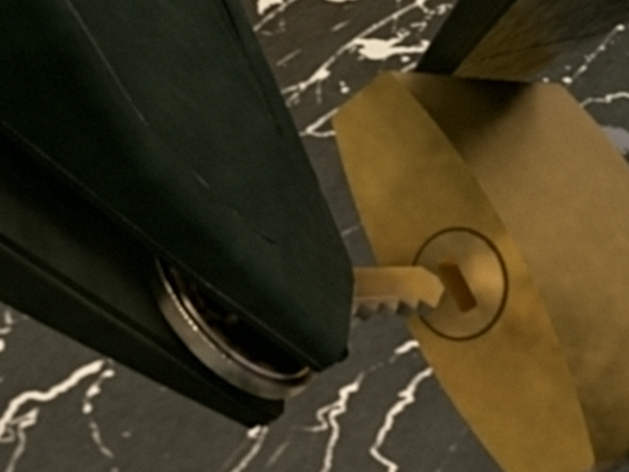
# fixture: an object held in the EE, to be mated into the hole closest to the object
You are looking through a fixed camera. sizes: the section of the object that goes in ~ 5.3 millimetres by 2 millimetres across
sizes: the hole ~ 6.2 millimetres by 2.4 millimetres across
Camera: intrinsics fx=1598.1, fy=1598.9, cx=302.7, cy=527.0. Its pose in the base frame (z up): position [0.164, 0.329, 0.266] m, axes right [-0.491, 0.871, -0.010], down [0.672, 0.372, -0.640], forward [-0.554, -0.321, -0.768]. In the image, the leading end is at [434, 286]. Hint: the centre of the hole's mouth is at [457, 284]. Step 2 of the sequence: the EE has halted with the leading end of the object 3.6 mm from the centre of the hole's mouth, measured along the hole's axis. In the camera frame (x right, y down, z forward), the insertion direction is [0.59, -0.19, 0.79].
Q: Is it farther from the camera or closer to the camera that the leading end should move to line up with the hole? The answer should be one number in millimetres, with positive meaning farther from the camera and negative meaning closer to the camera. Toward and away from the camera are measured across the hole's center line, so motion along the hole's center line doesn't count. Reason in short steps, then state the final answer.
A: Leading end at [434, 286], hole at [457, 284]
Gap along the axis ≈ 3.6 mm
Pushed straight in, it lands at [452, 283]
Its miss has a component of 4.6 px farther from the camera
Scale that way ≈ 8.26 px/mm
Offset = 4.6 / 8.26 = 0.6 mm
=> -0.6
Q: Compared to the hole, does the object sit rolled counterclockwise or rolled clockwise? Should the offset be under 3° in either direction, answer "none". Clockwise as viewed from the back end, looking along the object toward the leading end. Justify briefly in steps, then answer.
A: Across its leading end, its midline runs from [425, 273] to [443, 299]
Matched to the hole, that would run from [427, 271] to [442, 300]
So it's rolled about 8° counterclockwise
=> Counterclockwise
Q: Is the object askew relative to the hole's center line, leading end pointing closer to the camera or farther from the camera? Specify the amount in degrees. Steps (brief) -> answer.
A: If it were straight, the object would be seen about 32° from end-on
It's seen about 32° from end-on
Its back end leans 32 - 32 = 0°
=> 0°
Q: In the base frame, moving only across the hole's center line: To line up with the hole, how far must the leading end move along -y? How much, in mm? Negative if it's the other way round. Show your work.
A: Move down in the image ≈ 0.1 mm, along [0.52, 0.44, -0.73]
Move farther from the camera ≈ -0.6 mm, along [0.08, -0.88, -0.47]
y: 0.1 × 0.44 + -0.6 × -0.88 = 0.6 mm
=> -0.6
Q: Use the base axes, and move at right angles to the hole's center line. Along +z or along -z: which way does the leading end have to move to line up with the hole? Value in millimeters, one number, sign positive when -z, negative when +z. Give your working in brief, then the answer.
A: Move down in the image ≈ 0.1 mm, along [0.52, 0.44, -0.73]
Move farther from the camera ≈ -0.6 mm, along [0.08, -0.88, -0.47]
z: 0.1 × -0.73 + -0.6 × -0.47 = 0.2 mm
=> -0.2
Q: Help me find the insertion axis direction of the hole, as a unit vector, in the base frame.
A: [-0.85, 0.19, -0.49]
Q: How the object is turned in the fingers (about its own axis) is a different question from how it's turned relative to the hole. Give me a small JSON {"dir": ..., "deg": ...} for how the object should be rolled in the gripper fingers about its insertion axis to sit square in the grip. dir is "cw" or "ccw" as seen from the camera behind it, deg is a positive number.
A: {"dir": "cw", "deg": 10}
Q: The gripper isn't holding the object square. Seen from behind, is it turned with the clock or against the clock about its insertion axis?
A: It's turned against the clock.
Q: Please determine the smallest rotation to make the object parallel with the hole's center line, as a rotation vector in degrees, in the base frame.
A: [0, 2, 1]
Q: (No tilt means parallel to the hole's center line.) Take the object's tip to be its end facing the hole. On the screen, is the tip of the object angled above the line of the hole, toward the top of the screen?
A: No
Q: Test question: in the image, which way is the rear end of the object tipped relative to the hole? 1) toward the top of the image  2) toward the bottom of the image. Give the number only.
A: 1
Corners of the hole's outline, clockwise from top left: [435, 264], [451, 252], [479, 304], [462, 316]
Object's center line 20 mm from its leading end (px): [320, 292]
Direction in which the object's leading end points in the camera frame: [0.60, -0.15, 0.79]
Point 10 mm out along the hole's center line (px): [406, 291]
